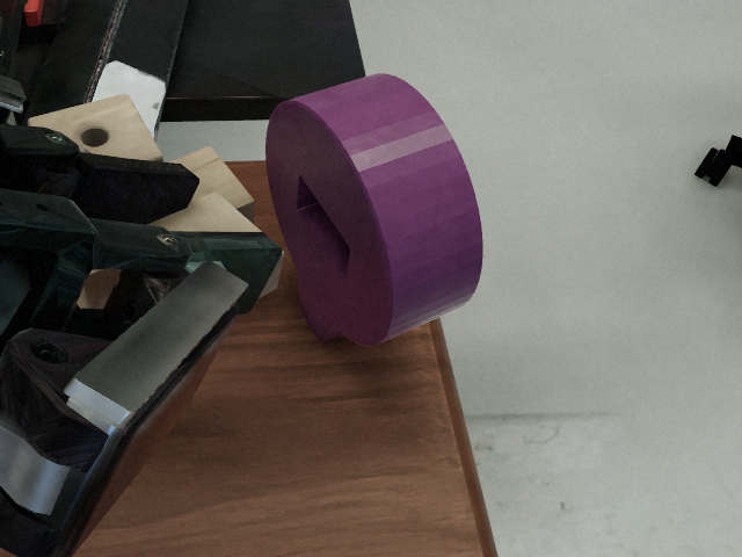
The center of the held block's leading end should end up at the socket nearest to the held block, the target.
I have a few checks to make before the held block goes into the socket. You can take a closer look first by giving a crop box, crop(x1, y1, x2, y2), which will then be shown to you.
crop(160, 60, 450, 350)
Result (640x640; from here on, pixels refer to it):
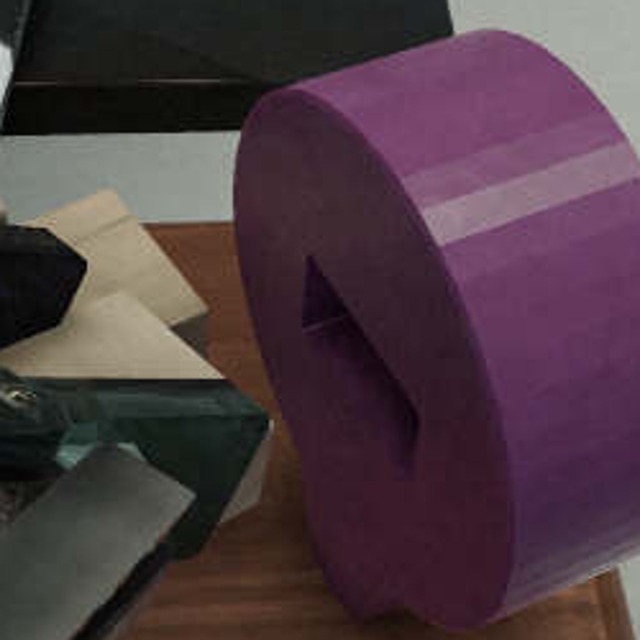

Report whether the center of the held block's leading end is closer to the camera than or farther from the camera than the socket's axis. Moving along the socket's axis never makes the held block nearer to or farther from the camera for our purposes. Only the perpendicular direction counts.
Closer

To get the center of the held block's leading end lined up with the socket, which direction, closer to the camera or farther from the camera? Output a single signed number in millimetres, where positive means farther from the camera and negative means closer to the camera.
+7

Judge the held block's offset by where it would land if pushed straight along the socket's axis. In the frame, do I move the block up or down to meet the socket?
down

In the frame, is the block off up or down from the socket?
up

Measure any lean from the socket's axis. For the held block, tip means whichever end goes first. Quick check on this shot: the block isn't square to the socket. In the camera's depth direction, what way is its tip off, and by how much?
Away from the camera, 16.8°

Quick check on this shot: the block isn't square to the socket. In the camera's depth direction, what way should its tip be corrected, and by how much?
Toward the camera, 16.8°

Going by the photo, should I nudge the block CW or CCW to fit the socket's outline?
Nudge it 3.9° CW.

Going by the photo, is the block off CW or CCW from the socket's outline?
It's off 3.9° CCW.
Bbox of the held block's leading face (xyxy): [113, 286, 279, 502]
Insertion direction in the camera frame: [0.85, -0.35, 0.39]
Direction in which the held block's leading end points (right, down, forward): [0.67, -0.41, 0.62]
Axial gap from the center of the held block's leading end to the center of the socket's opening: 25 mm
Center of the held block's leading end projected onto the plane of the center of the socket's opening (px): (363, 332)
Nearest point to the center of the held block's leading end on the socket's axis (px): (192, 431)
